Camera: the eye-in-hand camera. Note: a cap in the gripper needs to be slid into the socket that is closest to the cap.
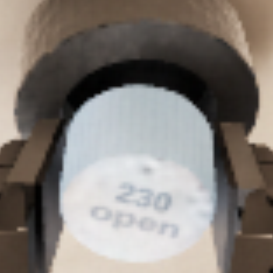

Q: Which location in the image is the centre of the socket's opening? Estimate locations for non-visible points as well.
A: [139, 118]
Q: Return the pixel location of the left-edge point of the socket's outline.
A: [61, 126]
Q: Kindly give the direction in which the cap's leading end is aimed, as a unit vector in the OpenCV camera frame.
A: [0.00, -0.59, 0.81]
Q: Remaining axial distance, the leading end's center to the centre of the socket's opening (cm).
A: 0.37 cm
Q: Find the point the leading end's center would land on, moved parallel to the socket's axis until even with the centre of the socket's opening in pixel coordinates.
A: [139, 131]
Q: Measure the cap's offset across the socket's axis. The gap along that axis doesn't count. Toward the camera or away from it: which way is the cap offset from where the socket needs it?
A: Away
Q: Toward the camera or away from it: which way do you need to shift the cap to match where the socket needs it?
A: Toward
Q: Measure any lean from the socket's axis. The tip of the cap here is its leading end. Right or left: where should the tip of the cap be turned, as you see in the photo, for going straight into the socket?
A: left
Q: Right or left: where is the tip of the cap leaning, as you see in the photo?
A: right
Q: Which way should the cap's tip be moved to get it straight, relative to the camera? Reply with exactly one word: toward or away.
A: toward
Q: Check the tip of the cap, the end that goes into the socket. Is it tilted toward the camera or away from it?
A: Away from it
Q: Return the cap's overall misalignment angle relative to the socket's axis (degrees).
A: 9 deg
